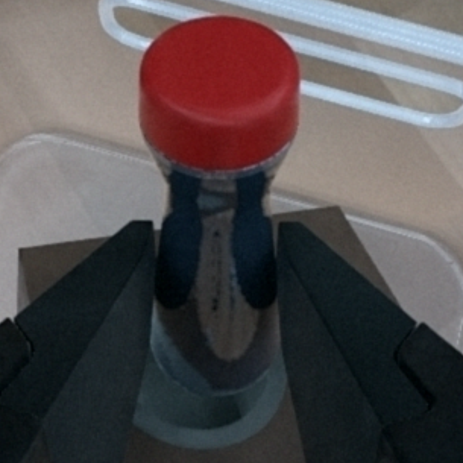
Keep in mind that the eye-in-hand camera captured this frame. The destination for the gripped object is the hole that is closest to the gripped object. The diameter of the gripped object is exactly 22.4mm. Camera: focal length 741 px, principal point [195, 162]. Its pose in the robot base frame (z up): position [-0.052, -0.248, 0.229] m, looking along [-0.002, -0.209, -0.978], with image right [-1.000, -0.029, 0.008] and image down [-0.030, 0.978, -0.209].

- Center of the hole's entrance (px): [194, 358]
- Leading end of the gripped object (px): [214, 336]
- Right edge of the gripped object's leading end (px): [277, 352]
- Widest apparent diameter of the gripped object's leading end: 129 px
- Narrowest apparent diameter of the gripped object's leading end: 117 px
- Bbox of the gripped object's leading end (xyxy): [150, 280, 279, 398]
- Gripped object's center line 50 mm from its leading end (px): [218, 141]
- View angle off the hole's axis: 34.1°
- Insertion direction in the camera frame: [-0.17, 0.73, 0.66]
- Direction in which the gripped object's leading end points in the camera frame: [0.01, 0.65, 0.76]
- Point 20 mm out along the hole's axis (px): [215, 289]
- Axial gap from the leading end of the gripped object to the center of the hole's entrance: 7.0 mm
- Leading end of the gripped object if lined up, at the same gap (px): [201, 335]
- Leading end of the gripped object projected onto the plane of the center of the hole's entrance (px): [207, 358]

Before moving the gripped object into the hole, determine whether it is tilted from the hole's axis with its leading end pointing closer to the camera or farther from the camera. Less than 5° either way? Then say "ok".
Farther

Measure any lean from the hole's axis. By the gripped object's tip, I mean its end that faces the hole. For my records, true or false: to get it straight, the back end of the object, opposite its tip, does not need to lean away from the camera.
False

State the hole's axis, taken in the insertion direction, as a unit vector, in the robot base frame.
[0.15, 0.58, -0.80]

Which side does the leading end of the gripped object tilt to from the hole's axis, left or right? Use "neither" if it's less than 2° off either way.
Right

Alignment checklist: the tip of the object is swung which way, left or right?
right

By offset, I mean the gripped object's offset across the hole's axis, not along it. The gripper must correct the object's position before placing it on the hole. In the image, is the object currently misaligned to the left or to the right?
To the right

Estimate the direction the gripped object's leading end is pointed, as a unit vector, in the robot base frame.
[-0.03, 0.48, -0.88]

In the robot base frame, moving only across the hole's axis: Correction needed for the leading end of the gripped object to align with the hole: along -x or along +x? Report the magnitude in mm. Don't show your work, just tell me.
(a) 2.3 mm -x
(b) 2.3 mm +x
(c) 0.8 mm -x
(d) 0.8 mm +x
b
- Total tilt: 12.5°
